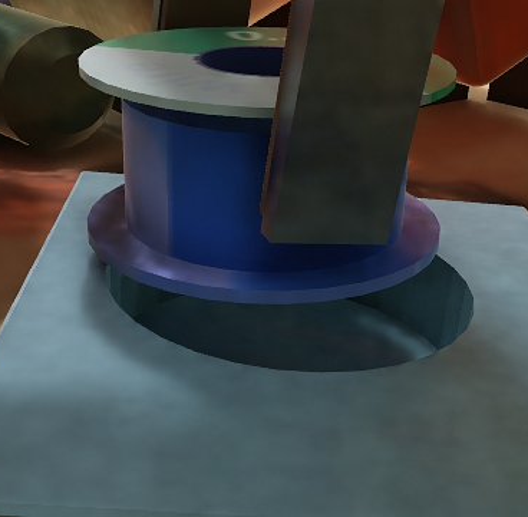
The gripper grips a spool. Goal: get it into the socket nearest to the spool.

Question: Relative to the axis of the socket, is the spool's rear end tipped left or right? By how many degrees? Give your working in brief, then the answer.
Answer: Lower end at (264, 227)
20 mm back along its center line: (268, 106)
If it were straight, that would be at (275, 107)
The difference has a component of 7.8 px left
At about 6.49 px/mm, that's 7.8 / 6.49 = 1.2 mm
Its rear end leans asin(1.2 / 20) = 3° that way, so its lower end points right
Final answer: left, 3°
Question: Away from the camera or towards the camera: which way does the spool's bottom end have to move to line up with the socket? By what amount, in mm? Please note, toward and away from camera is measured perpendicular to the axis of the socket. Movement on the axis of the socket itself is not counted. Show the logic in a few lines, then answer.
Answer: Lower end at (264, 227), socket at (291, 276)
Gap along the axis ≈ 6.1 mm
Pushed straight in, it lands at (261, 261)
Its miss has a component of 12.7 px away from the camera
Scale that way ≈ 2.56 px/mm
Offset = 12.7 / 2.56 = 5.0 mm
Final answer: towards, 5.0 mm
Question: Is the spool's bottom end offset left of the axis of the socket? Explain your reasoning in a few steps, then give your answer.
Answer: Lower end at (264, 227), socket at (291, 276)
Gap along the axis ≈ 6.1 mm
Pushed straight in, it lands at (261, 261)
Its miss has a component of 31.2 px left
Scale that way ≈ 6.14 px/mm
Offset = 31.2 / 6.14 = 5.1 mm
Final answer: yes
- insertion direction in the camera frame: [-0.10, 0.91, 0.40]
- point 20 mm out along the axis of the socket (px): (304, 158)
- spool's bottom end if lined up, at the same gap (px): (295, 242)
